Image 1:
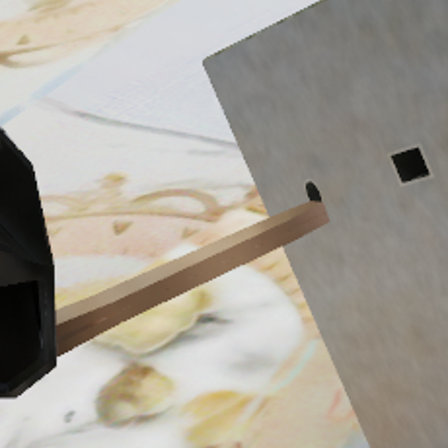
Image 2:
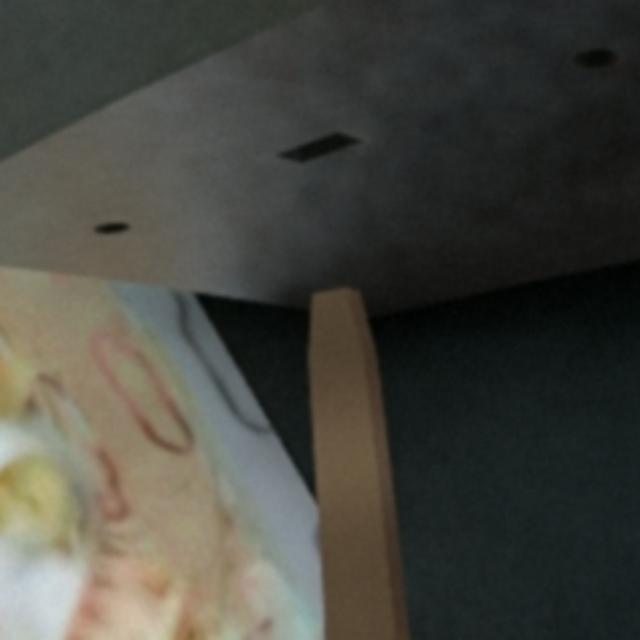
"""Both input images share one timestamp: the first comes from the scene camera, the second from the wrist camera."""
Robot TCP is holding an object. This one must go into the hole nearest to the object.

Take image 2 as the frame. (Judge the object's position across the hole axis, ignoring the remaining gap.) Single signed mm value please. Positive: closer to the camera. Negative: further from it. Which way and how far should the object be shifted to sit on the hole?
0.9

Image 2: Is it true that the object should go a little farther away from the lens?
No
